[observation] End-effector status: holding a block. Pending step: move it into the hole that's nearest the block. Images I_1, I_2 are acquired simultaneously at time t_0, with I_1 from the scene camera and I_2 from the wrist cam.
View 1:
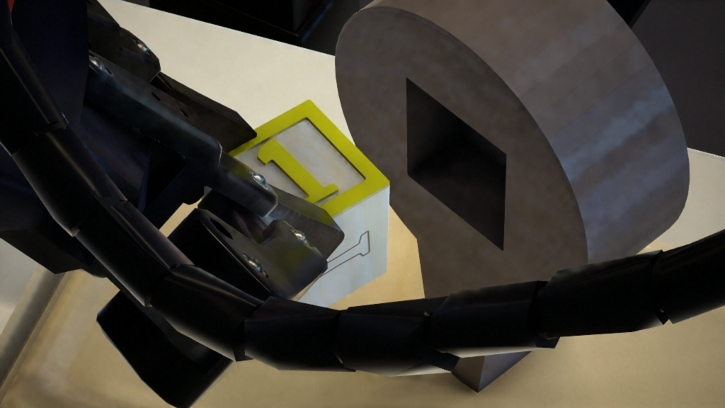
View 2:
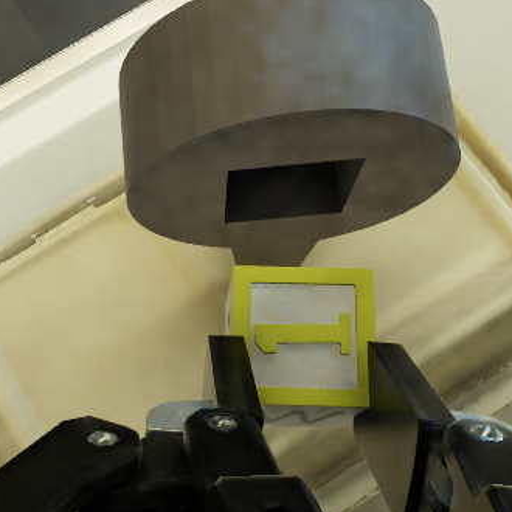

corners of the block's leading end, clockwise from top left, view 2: (233, 265), (373, 268), (343, 309), (224, 306)
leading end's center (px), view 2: (292, 289)
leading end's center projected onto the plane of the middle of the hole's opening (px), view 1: (443, 117)

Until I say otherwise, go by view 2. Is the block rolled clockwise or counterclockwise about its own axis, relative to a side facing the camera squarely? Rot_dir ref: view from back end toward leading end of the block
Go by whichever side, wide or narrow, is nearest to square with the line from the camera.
clockwise

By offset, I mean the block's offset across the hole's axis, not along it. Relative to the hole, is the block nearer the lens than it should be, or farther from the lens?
Nearer

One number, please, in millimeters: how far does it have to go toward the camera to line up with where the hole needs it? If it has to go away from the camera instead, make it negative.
-13.3 mm

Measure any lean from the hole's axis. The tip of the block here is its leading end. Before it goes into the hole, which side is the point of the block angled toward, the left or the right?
It's angled toward the right.

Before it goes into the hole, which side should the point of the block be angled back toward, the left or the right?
It should be angled back toward the left.
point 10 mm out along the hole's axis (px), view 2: (293, 231)
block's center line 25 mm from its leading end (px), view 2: (293, 398)
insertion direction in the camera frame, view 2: [-0.07, -0.97, 0.24]
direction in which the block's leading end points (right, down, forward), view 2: [0.04, -0.97, 0.25]
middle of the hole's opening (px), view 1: (455, 165)

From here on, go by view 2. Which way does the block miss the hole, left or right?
left

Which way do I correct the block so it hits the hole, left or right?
right
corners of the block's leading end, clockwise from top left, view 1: (309, 98), (390, 182), (388, 272), (310, 189)

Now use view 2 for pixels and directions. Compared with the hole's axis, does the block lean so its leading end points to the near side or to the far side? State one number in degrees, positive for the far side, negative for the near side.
+1.8
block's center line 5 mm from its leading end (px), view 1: (330, 196)

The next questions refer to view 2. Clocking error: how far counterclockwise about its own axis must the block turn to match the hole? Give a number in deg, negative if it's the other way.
+1.7
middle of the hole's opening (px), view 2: (289, 193)

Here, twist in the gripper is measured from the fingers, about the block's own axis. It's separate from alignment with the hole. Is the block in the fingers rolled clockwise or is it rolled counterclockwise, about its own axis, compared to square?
counterclockwise
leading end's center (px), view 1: (349, 186)
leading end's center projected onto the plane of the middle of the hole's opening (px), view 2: (278, 172)
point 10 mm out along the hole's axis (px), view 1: (422, 188)
